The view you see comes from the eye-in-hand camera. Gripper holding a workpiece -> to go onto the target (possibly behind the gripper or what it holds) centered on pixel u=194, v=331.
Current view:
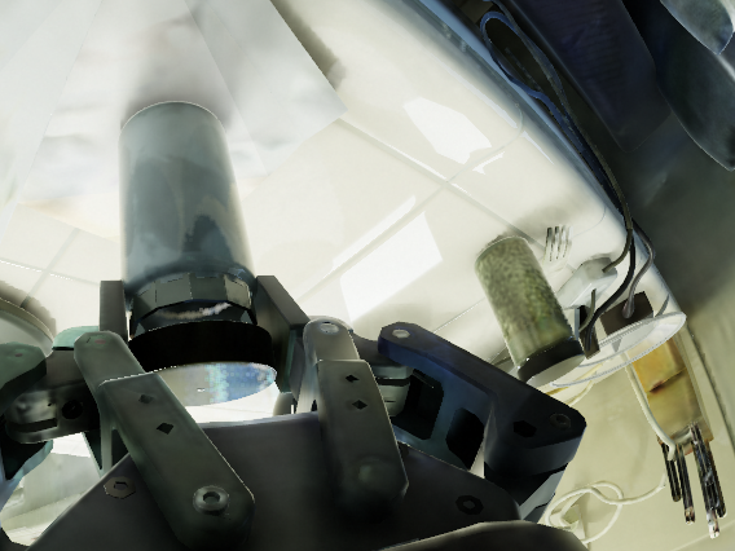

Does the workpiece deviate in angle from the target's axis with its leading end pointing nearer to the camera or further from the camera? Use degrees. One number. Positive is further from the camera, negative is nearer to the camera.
-5
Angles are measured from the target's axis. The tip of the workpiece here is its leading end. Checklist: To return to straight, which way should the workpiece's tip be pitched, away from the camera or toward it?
The tip should be pitched 5° away from the camera.
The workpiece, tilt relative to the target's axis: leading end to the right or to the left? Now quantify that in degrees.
Right, 1°
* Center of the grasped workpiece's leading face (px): [196, 349]
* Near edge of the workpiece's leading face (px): [193, 320]
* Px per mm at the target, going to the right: 3.4
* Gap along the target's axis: 6.0 mm
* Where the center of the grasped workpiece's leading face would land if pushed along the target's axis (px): [194, 331]
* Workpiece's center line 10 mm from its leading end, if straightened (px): [199, 380]
